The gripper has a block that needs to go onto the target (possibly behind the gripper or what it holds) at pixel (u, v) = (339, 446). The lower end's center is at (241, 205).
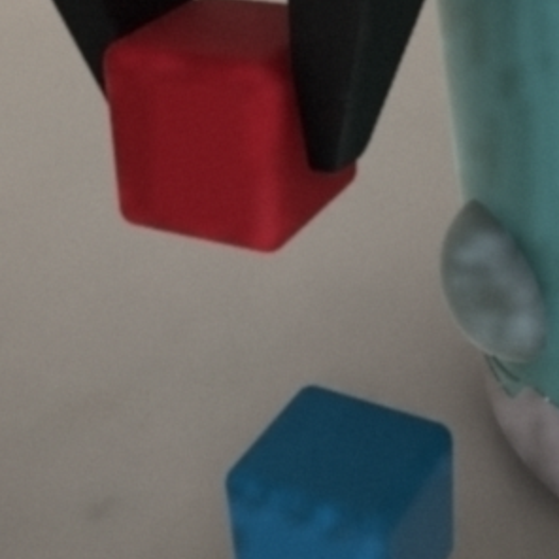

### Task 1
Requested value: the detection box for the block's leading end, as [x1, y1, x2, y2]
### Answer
[116, 156, 361, 263]

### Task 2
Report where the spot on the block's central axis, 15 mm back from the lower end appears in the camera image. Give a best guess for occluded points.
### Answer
(235, 104)

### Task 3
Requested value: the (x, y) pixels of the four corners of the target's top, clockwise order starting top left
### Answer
(305, 376), (453, 421), (377, 527), (221, 471)

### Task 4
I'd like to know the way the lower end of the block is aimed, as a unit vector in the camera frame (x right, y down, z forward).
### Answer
[0.05, 0.90, 0.43]

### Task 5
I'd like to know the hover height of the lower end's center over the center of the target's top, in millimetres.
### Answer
37.1

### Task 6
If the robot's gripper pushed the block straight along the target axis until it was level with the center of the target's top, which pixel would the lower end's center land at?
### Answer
(263, 416)

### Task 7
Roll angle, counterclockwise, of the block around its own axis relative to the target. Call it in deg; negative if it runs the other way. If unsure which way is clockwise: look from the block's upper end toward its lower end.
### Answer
3.2

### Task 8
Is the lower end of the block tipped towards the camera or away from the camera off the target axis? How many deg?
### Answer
3.9° towards

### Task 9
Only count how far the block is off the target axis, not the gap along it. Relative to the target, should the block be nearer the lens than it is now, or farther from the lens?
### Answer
Nearer

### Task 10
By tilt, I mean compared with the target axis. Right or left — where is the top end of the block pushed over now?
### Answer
It is pushed over to the right.

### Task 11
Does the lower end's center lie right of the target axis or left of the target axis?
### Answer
Left

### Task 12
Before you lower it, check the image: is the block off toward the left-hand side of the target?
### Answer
Yes

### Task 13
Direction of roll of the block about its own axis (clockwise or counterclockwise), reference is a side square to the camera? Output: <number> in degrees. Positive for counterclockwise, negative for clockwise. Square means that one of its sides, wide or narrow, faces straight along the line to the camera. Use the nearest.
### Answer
-30.7
